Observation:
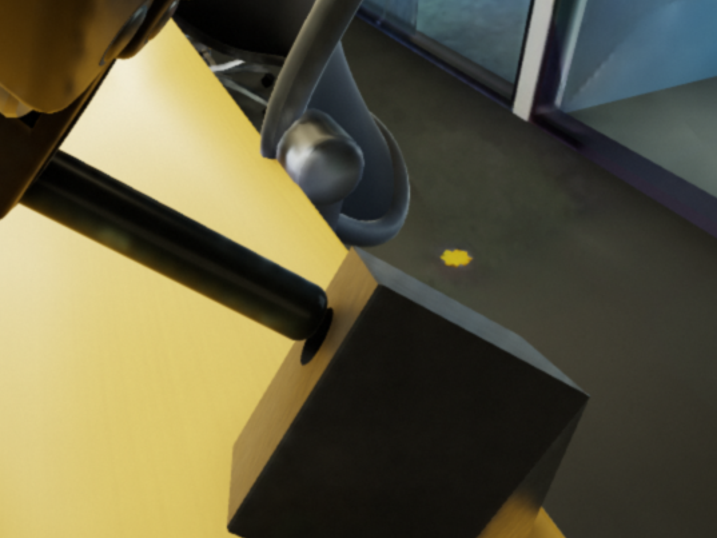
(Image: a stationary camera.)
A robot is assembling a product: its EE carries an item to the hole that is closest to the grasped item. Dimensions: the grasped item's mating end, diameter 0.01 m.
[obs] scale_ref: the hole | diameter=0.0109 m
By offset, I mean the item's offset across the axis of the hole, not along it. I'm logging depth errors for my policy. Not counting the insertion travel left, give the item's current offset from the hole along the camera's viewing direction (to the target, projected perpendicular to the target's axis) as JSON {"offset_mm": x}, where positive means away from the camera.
{"offset_mm": -2.0}
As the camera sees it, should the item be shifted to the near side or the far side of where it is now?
the far side
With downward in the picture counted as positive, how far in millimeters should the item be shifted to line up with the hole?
+2.6 mm
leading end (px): [319, 319]
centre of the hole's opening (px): [316, 336]
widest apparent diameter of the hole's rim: 64 px
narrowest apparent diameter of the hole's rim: 17 px
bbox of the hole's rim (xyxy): [300, 307, 333, 365]
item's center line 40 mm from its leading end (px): [92, 203]
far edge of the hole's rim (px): [309, 332]
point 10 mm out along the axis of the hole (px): [264, 309]
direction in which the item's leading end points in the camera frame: [0.88, 0.44, 0.20]
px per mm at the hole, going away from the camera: 1.5
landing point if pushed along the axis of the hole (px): [326, 323]
